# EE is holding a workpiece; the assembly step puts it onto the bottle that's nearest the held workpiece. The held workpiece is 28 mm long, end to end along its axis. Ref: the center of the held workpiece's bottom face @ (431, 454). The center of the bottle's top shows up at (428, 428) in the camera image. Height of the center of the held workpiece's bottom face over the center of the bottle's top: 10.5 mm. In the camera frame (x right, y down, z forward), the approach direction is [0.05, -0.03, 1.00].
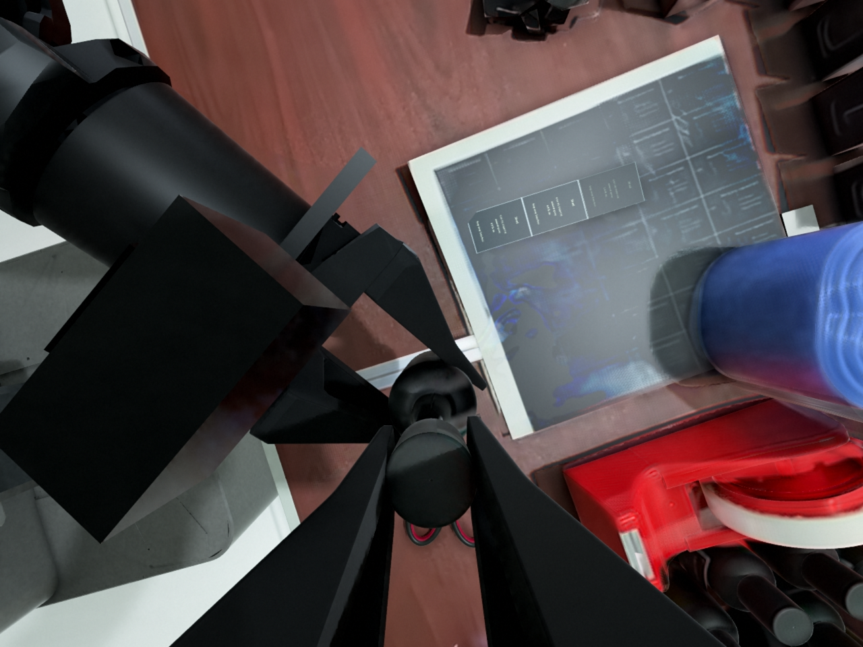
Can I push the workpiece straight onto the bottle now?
Not yet. Tilt the workpiece's rear end 9 deg farther from the camera, pivoting on its leading end. Shift the workpiece 2.1 mm left and 4.4 mm closer to the camera. Then guide it straight on.
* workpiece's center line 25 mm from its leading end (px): (430, 476)
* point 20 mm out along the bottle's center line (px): (424, 449)
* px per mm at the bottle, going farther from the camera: 3.1
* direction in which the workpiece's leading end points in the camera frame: [0.01, 0.12, 0.99]
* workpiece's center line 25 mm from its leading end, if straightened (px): (426, 493)
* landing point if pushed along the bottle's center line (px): (433, 442)
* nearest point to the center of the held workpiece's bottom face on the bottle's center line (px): (426, 438)
